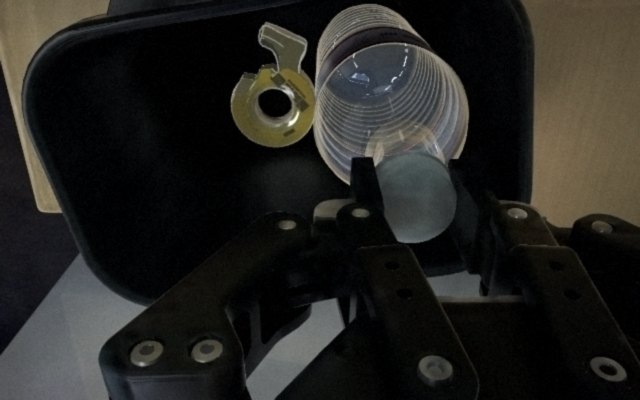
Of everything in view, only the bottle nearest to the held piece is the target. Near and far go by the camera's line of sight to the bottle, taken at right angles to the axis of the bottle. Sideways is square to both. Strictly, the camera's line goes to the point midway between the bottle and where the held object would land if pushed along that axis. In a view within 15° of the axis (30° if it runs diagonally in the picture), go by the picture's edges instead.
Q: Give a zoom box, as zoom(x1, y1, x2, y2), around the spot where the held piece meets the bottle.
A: zoom(330, 100, 480, 250)
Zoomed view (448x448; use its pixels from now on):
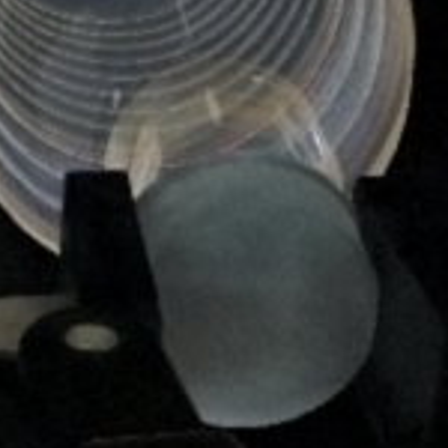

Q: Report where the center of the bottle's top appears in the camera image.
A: (230, 208)

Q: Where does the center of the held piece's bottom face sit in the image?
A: (235, 270)

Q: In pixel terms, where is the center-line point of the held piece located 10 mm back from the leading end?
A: (249, 313)

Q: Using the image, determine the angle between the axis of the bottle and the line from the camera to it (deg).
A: 25.7

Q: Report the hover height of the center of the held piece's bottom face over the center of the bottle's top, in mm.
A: 2.8

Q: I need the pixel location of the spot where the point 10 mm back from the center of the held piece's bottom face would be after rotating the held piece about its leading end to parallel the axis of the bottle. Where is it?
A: (249, 312)

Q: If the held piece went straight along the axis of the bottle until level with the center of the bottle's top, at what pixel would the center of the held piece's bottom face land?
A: (231, 259)

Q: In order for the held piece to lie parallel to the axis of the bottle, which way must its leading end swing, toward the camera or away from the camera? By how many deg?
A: 0.4° away

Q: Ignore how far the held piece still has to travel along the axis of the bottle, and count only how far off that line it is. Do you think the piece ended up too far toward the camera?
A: No
